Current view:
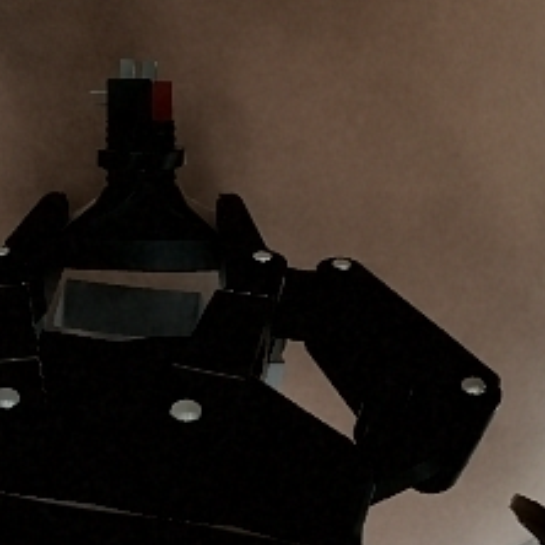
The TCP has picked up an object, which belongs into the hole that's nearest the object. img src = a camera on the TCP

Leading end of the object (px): (142, 254)
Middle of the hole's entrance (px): (134, 309)
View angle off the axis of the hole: 60.2°
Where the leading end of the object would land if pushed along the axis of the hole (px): (134, 309)
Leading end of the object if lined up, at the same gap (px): (142, 254)
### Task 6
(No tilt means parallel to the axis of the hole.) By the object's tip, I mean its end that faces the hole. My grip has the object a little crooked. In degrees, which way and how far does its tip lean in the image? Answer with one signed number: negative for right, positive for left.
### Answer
-8.1°
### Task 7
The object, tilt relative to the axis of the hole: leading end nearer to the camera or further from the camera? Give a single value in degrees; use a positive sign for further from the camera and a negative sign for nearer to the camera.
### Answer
-4.0
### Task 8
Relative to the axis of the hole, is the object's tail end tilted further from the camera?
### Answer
Yes
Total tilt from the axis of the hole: 9.0°
